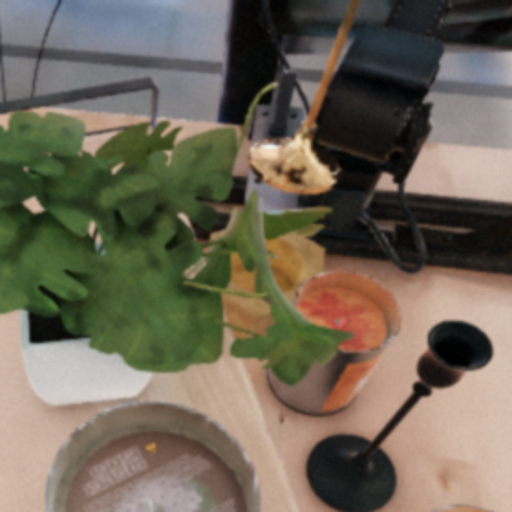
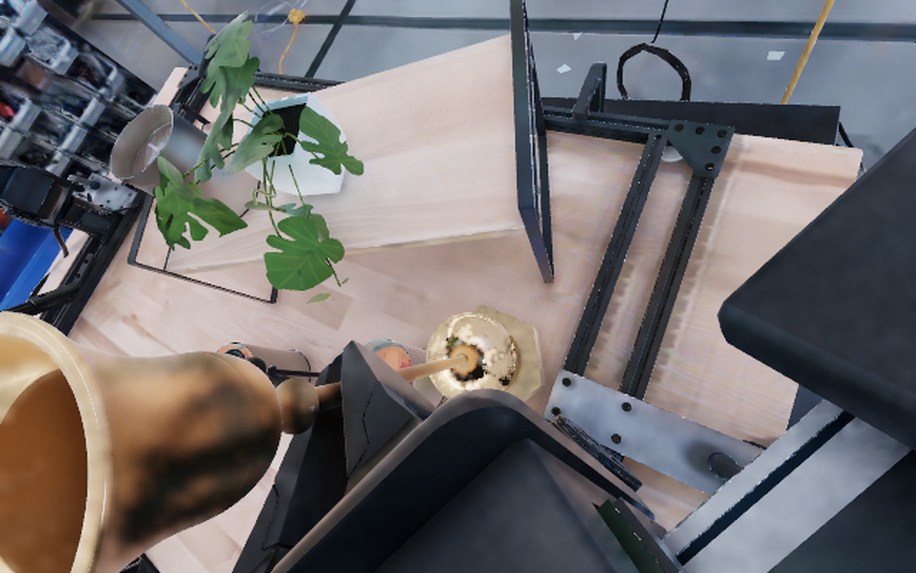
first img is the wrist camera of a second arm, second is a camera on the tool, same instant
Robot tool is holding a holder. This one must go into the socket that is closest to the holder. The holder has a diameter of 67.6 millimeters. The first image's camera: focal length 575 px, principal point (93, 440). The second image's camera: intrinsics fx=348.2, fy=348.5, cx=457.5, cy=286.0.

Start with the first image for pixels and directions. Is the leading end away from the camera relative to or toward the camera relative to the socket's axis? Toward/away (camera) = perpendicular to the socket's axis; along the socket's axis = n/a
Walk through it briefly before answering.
The first image: leading end at (293, 167), socket at (263, 264)
The second image: leading end at (470, 357), socket at (486, 359)
Let g be the gap along the axis, d the offset away from the first image's camera, and s the offset to the right in the first image
s ≈ 0.6 mm
In the first image it looks 69.9 mm out along the axis: 0.71 g + 0.7 d = 69.9
In the second image it looks 11.9 mm out along the axis: 0.25 g - 0.95 d + 0.19 s = 11.9
Solving: g = 87.9 mm, d = 10.7 mm
Answer: away

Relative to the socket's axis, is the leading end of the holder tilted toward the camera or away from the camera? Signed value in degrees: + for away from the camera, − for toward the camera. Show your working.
Leading end at (293, 167)
50 mm back along its center line: (319, 96)
If it were straight, that would be at (312, 101)
The difference has a component of 7.2 px away from the camera
At about 0.94 px/mm, that's 7.2 / 0.94 = 7.7 mm
Its tail end leans asin(7.7 / 50) = 9° that way, so its leading end points toward the camera
Answer: -9

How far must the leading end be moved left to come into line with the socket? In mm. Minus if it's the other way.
+0.6

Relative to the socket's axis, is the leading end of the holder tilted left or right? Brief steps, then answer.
Leading end at (293, 167)
50 mm back along its center line: (319, 96)
If it were straight, that would be at (312, 101)
The difference has a component of 5.5 px right
At about 1.55 px/mm, that's 5.5 / 1.55 = 3.5 mm
Its tail end leans asin(3.5 / 50) = 4° that way, so its leading end points left
Answer: left

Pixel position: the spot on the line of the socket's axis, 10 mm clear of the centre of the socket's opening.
(266, 255)

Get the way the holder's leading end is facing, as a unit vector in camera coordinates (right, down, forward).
[-0.07, 0.56, 0.83]

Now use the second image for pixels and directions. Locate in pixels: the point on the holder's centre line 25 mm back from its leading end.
(463, 359)

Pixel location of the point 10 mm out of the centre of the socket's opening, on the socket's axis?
(484, 358)

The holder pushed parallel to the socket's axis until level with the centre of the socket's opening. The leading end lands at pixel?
(495, 365)

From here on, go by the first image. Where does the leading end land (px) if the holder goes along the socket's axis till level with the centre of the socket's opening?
(267, 255)

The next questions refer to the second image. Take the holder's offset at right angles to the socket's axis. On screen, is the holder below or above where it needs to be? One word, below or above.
below
